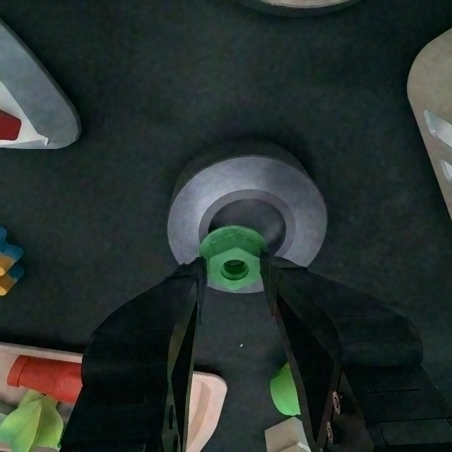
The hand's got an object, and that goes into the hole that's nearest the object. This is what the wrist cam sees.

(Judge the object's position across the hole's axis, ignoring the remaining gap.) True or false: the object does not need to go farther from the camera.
True

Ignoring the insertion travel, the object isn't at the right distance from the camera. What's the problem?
It's too far from the camera.

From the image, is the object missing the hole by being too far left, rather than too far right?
Yes

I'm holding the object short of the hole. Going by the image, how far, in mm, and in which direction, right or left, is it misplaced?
8.1 mm, left

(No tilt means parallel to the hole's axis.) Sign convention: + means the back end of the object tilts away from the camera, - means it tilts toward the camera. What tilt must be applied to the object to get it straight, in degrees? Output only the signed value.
-4.0

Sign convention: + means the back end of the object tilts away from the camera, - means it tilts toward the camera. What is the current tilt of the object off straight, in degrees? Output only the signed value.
+4.0
